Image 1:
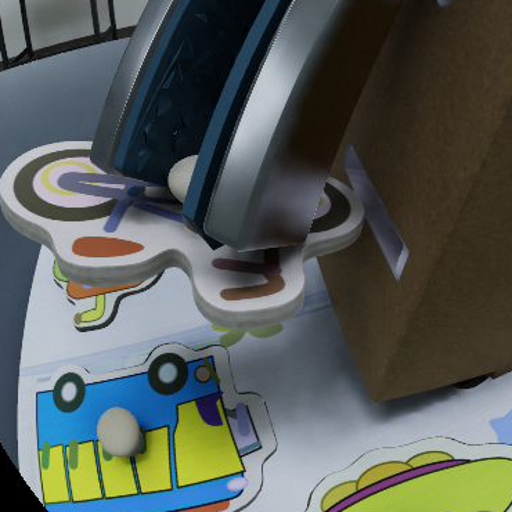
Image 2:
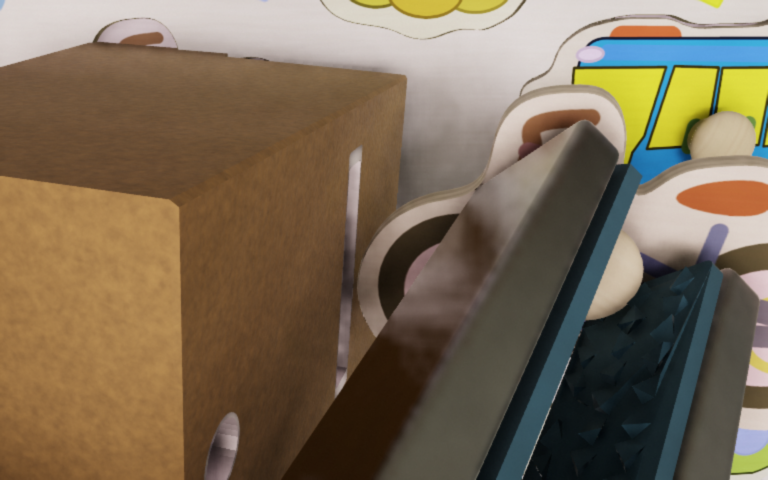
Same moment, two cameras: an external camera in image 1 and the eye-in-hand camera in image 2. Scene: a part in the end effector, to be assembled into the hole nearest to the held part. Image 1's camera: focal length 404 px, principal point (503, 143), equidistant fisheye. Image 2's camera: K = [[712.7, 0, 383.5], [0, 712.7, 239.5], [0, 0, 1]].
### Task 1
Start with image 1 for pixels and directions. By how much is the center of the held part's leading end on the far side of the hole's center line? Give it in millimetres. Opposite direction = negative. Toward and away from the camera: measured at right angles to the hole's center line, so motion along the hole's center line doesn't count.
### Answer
1.4

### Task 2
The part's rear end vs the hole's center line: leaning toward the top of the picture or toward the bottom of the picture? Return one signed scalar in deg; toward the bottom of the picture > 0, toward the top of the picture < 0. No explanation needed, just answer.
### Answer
0

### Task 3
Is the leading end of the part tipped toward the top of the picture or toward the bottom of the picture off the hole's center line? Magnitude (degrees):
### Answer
0°

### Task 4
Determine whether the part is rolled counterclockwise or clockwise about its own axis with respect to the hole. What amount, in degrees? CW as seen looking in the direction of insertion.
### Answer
Counterclockwise, 9°

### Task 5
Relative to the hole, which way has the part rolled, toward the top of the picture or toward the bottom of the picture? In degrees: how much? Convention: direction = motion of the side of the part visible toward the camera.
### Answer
Up, 9°

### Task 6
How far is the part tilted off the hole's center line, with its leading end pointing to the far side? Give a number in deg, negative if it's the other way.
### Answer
-1
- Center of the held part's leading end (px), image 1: (360, 206)
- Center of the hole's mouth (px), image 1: (368, 200)
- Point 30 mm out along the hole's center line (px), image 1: (216, 190)
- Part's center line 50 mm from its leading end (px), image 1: (107, 184)
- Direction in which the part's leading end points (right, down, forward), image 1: [0.75, 0.11, 0.65]
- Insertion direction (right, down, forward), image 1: [0.74, 0.11, 0.66]
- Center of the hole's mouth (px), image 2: (348, 277)
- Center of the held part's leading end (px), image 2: (359, 276)
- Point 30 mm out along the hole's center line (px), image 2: (560, 309)
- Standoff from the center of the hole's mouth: 1.3 mm
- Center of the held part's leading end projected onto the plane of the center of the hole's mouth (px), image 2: (351, 275)
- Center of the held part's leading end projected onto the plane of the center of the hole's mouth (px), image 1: (365, 206)
